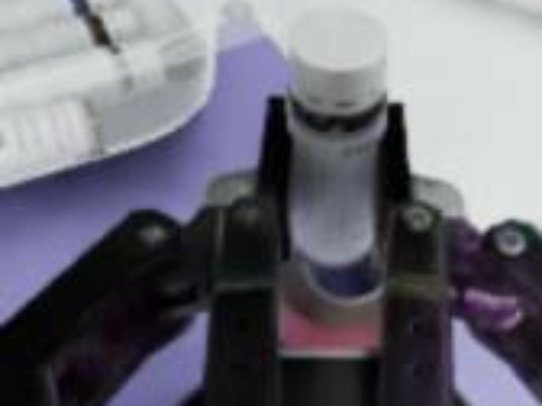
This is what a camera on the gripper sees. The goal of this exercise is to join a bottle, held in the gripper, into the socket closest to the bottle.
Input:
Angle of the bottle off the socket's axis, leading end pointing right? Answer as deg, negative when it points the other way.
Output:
+3
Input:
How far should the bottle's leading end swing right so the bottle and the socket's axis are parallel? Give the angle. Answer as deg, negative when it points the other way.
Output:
-3
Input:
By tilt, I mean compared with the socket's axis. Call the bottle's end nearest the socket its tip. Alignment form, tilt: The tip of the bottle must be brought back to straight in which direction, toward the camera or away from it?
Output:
The tip must be brought back 3° toward the camera.
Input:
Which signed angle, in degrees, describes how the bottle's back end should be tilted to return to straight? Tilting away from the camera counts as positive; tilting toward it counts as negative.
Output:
+3°
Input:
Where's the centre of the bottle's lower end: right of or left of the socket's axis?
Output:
left
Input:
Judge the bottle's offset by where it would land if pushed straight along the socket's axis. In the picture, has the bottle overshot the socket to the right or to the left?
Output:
It has overshot to the left.
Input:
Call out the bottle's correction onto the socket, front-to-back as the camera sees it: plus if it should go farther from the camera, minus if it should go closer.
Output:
+11.6 mm
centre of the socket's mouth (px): (349, 263)
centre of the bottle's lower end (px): (333, 239)
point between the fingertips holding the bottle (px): (336, 129)
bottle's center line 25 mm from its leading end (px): (334, 186)
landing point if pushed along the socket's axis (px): (326, 290)
